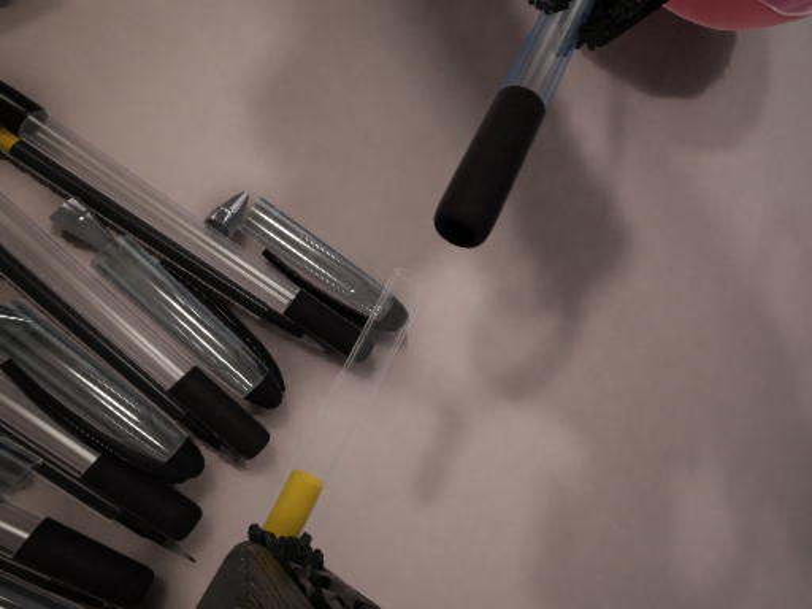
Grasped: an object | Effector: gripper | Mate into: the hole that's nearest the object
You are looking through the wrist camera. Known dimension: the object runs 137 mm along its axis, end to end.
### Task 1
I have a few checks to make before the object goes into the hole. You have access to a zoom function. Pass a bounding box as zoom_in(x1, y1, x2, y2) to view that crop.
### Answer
zoom_in(250, 140, 570, 460)
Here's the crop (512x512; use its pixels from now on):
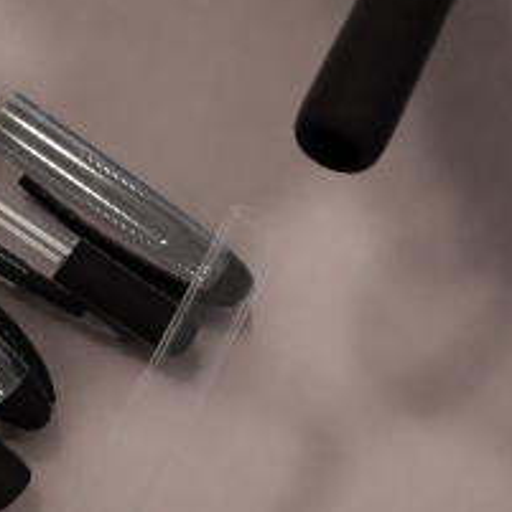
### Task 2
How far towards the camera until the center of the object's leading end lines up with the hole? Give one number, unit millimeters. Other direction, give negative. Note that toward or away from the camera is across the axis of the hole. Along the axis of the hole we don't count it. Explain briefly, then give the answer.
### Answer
Leading end at [259, 220], hole at [332, 147]
Gap along the axis ≈ 10.9 mm
Pushed straight in, it lands at [308, 126]
Its miss has a component of 8.5 px nearer to the camera
Scale that way ≈ 5.09 px/mm
Offset = 8.5 / 5.09 = 1.7 mm
Answer: -1.7
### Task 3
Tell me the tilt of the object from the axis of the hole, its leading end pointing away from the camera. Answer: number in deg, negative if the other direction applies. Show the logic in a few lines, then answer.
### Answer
If it were straight, the object would be seen about 69° from end-on
It's seen about 77° from end-on
Its rear end leans 77 - 69 = 8° further from the camera, so its leading end points nearer to the camera
Answer: -8
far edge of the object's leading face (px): [256, 227]
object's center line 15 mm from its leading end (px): [182, 369]
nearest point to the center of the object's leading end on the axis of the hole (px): [286, 241]
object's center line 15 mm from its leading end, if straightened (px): [183, 367]
